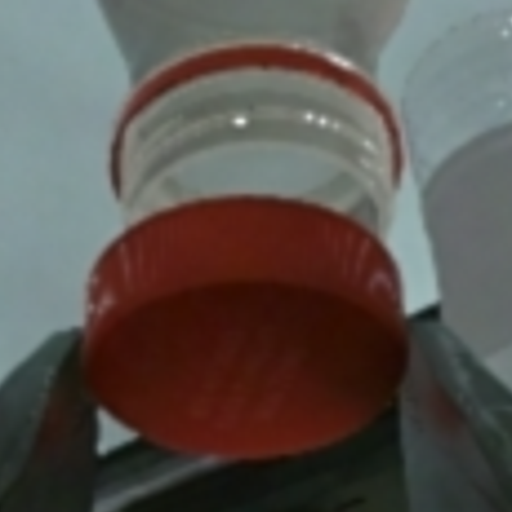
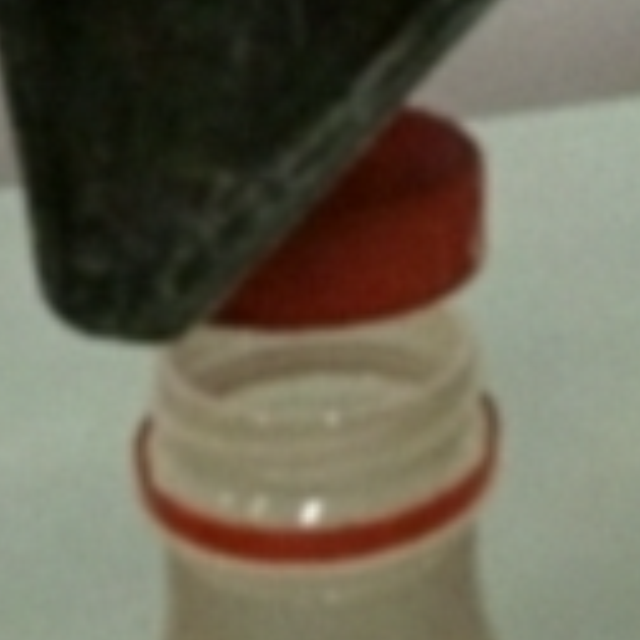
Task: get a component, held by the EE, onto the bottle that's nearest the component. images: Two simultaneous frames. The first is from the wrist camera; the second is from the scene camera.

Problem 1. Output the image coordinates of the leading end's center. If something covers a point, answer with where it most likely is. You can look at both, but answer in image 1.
[244, 302]
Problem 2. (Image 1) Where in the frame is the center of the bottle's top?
[258, 233]
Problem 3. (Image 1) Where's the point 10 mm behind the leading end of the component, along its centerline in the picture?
[246, 367]
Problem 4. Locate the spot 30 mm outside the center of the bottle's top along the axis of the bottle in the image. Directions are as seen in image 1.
[266, 432]
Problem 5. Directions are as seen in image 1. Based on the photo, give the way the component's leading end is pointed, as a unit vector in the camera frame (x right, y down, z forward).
[-0.03, -0.76, 0.65]
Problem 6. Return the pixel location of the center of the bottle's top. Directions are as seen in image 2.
[318, 337]
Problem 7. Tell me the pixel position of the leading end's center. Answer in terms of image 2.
[302, 248]
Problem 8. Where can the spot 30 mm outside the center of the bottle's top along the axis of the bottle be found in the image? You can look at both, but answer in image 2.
[311, 73]
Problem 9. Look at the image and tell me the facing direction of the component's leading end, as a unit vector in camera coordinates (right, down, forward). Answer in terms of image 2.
[-0.05, 0.95, 0.32]
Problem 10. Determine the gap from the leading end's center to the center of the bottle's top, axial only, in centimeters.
1.0
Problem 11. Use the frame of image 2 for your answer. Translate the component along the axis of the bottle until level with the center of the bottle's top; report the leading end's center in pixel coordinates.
[305, 327]
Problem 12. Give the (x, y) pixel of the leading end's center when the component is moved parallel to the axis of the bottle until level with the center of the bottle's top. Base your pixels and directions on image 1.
[243, 245]
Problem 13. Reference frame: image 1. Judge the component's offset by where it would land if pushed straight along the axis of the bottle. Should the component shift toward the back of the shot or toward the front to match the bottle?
Toward the front
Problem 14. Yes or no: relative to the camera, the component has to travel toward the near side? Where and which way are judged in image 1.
Yes
